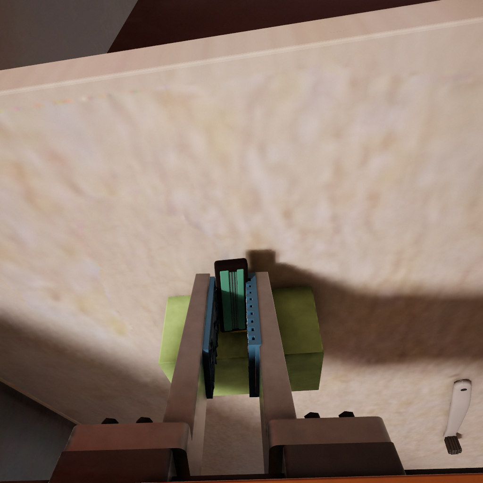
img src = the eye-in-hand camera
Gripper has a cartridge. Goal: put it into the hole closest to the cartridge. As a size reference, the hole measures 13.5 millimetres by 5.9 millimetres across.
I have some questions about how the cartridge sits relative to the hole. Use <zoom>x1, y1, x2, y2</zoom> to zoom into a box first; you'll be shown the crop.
<zoom>160, 250, 290, 380</zoom>
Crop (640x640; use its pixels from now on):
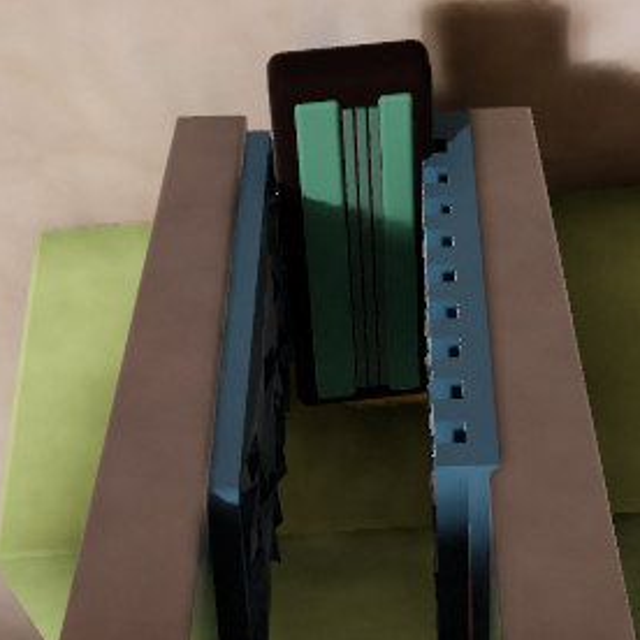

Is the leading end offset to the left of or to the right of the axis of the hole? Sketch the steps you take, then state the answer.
Leading end at x=365, y=384, hole at x=410, y=371
Gap along the axis ≈ 3.4 mm
Pushed straight in, it lands at x=369, y=402
Its miss has a component of 46.4 px to the left
Scale that way ≈ 10.86 px/mm
Offset = 46.4 / 10.86 = 4.3 mm
Answer: Left

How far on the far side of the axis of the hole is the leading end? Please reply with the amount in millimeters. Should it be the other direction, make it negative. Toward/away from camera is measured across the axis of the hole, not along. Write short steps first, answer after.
Leading end at x=365, y=384, hole at x=410, y=371
Gap along the axis ≈ 3.4 mm
Pushed straight in, it lands at x=369, y=402
Its miss has a component of 20.9 px nearer to the camera
Scale that way ≈ 9.73 px/mm
Offset = 20.9 / 9.73 = 2.1 mm
Answer: -2.1

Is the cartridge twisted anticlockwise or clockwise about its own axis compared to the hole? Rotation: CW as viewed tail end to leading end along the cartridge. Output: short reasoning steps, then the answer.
Across its leading end, its midline runs from x=295, y=392 to x=434, y=376
Matched to the hole, that would run from x=295, y=385 to x=434, y=383
So it's rolled about 7° anticlockwise
Answer: Anticlockwise

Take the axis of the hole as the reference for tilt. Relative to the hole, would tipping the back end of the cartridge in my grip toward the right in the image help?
No

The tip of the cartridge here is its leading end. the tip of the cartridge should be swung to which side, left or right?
right

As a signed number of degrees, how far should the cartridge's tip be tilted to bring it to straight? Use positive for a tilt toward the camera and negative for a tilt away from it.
-7°

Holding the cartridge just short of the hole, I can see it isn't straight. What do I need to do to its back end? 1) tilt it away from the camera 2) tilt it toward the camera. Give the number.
2

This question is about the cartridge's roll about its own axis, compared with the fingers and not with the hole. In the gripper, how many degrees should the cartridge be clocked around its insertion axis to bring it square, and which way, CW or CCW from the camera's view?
6° CW

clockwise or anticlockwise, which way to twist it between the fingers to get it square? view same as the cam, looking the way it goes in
clockwise

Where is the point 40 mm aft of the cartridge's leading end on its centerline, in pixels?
x=348, y=58

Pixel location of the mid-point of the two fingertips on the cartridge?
x=357, y=230

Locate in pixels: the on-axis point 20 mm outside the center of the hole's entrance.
x=386, y=254

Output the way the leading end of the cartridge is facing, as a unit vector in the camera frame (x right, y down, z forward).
[0.02, 0.77, 0.64]

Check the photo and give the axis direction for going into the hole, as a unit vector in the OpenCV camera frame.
[0.11, 0.66, 0.74]

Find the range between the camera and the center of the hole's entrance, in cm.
16.9 cm
